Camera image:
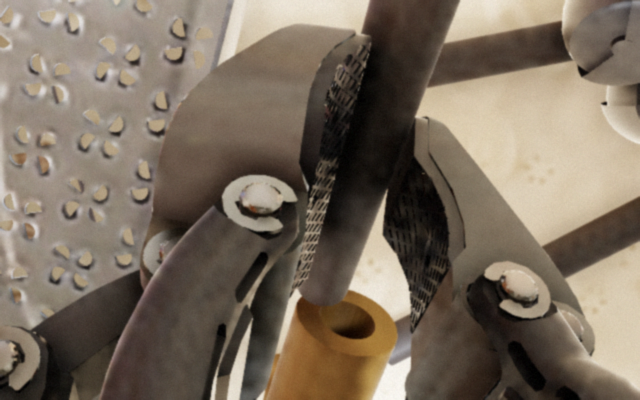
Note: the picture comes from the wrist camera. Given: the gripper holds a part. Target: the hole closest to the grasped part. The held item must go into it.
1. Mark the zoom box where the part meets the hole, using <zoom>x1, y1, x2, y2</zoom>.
<zoom>240, 90, 530, 380</zoom>
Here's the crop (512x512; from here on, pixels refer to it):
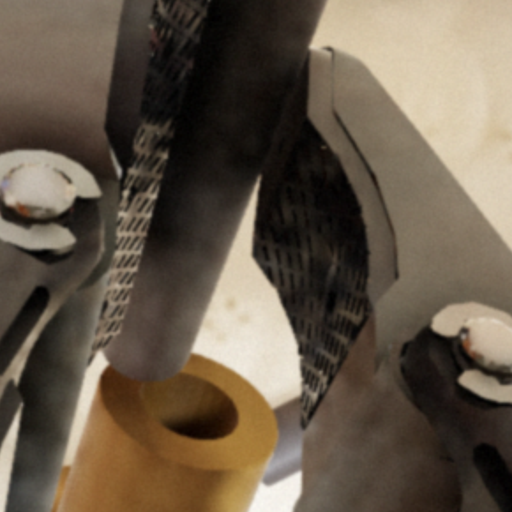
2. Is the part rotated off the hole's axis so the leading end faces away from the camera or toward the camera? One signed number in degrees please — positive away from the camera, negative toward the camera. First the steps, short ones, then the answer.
If it were straight, the part would be seen about 57° from end-on
It's seen about 34° from end-on
Its back end leans 57 - 34 = 23° toward the camera, so its leading end points away from the camera
So: 23
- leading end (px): [144, 343]
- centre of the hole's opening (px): [189, 404]
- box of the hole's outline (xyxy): [139, 371, 238, 440]
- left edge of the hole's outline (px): [140, 386]
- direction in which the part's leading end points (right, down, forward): [-0.17, 0.65, 0.74]
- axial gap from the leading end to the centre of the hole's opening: 8.1 mm
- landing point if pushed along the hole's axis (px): [130, 385]
